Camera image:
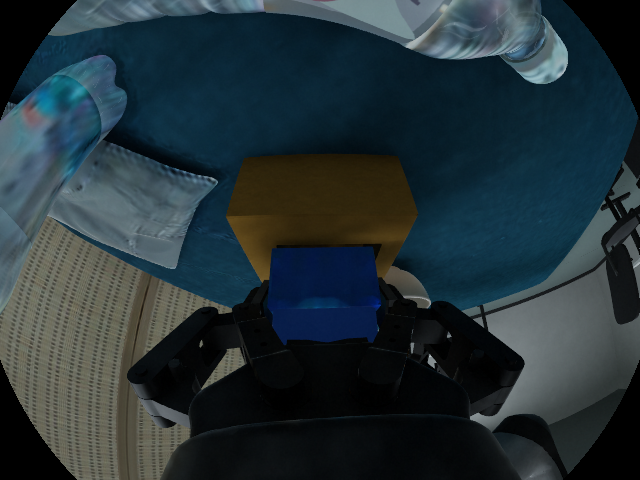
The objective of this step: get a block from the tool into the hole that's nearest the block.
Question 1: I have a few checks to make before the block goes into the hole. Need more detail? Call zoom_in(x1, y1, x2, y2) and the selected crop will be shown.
zoom_in(200, 160, 450, 410)
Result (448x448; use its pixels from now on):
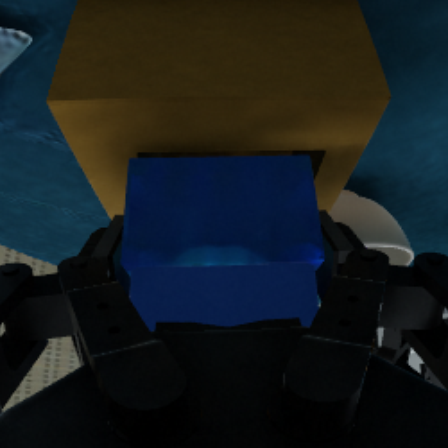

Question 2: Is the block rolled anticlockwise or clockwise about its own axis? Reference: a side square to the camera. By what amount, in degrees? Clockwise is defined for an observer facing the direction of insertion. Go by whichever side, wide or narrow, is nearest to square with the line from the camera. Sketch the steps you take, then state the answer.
Across its leading end, its midline runs from (141, 197) to (296, 195)
Square to the camera, that would run from (142, 198) to (296, 194)
So it's rolled about 1° clockwise
Final answer: 1 degree clockwise

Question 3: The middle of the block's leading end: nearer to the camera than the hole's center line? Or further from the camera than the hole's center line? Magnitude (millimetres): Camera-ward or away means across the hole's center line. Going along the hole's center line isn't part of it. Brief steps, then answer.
Leading end at (219, 197), hole at (230, 193)
Gap along the axis ≈ 3.0 mm
Pushed straight in, it lands at (219, 190)
Its miss has a component of 3.8 px nearer to the camera
Scale that way ≈ 1.08 px/mm
Offset = 3.8 / 1.08 = 3.5 mm
Final answer: 3.5 mm nearer
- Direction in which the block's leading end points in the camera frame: [-0.02, -0.84, 0.54]
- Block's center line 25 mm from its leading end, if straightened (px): (220, 256)
